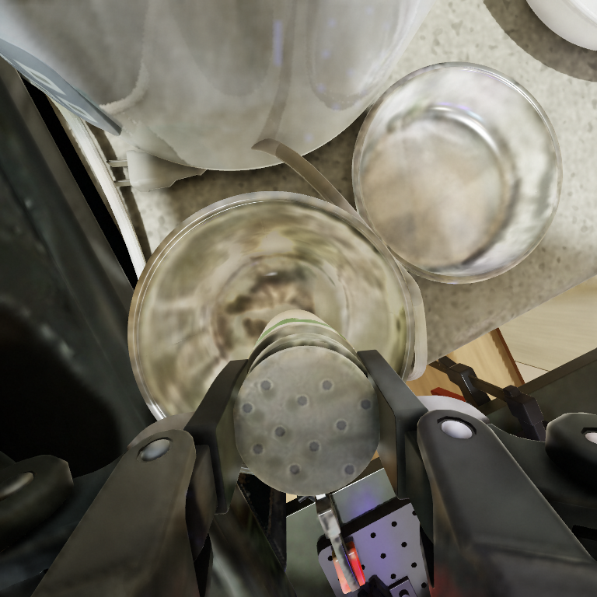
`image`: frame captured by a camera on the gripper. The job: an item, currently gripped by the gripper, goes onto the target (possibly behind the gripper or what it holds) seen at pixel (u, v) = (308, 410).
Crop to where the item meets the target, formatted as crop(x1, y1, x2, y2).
crop(180, 260, 450, 530)
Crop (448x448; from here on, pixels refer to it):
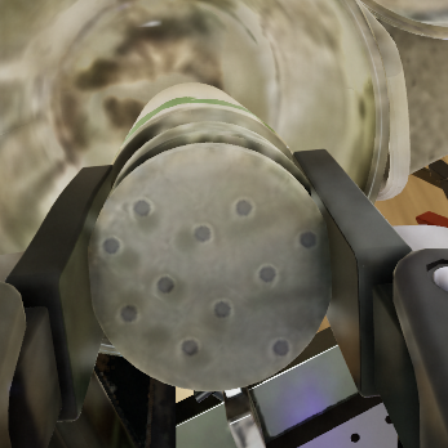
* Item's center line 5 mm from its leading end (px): (210, 272)
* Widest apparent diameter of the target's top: 238 px
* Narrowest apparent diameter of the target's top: 227 px
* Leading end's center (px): (209, 256)

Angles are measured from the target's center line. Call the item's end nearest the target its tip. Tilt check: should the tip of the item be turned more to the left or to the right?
left

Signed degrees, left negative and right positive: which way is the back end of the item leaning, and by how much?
-3°
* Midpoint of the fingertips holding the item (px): (206, 201)

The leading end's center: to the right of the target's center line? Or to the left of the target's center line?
Left

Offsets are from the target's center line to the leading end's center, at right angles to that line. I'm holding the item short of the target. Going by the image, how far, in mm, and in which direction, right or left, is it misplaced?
0.9 mm, left
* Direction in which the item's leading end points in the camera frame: [0.00, -0.03, 1.00]
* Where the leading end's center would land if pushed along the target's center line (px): (208, 248)
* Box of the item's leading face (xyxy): [93, 141, 325, 369]
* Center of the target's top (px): (213, 249)
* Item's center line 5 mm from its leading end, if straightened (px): (212, 272)
